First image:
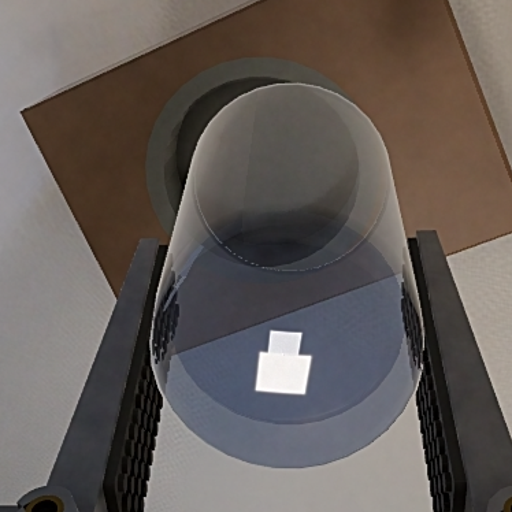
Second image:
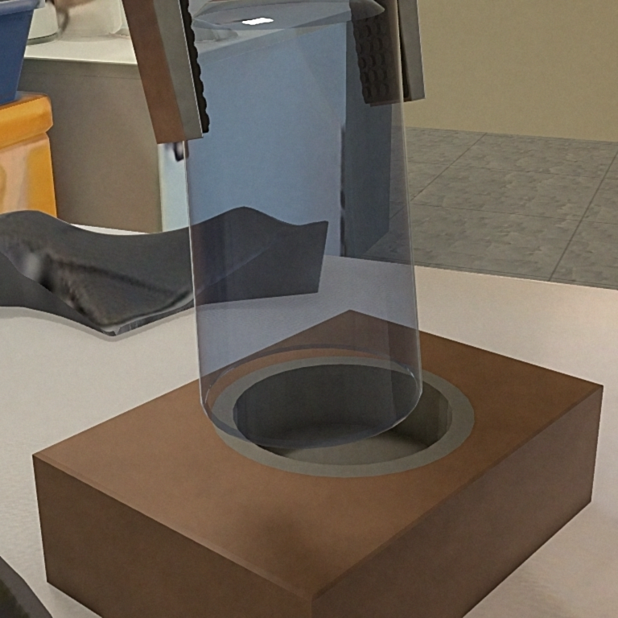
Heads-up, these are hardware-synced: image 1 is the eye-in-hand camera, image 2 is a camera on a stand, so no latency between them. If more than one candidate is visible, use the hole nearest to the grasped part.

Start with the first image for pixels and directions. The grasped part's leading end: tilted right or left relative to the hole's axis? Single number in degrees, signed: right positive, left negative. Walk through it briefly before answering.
Leading end at (289, 181)
50 mm back along its center line: (288, 234)
If it were straight, that would be at (277, 232)
The difference has a component of 11.2 px right
At about 3.79 px/mm, that's 11.2 / 3.79 = 3.0 mm
Its tail end leans asin(3.0 / 50) = 3° that way, so its leading end points left
Final answer: -3
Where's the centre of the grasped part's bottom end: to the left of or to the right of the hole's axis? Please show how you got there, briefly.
Leading end at (289, 181), hole at (260, 175)
Gap along the axis ≈ 7.5 mm
Pushed straight in, it lands at (291, 175)
Its miss has a component of 29.5 px right
Scale that way ≈ 3.08 px/mm
Offset = 29.5 / 3.08 = 9.6 mm
Final answer: Right
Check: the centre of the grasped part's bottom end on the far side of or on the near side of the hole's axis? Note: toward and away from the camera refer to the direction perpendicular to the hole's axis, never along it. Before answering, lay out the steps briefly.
The first image: leading end at (289, 181), hole at (260, 175)
The second image: leading end at (311, 393), hole at (342, 409)
Let g be the gap along the axis, d the offset away from the first image's camera, and s the offset to the right in the first image
s ≈ 9.6 mm
In the first image it looks -1.4 mm out along the axis: 0.28 g + 0.96 d - 0.06 s = -1.4
In the second image it looks 4.4 mm out along the axis: 0.89 g + 0.45 d - 0.09 s = 4.4
Solving: g = 7.4 mm, d = -3.0 mm
Final answer: Near side
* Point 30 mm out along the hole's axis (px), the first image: (250, 202)
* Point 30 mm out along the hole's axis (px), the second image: (343, 314)
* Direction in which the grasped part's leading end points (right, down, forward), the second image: [0.06, 0.92, 0.39]
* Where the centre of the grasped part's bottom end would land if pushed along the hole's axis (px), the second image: (311, 417)
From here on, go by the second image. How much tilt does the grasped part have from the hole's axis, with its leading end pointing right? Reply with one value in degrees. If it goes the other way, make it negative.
3
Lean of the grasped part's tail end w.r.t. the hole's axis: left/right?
Left
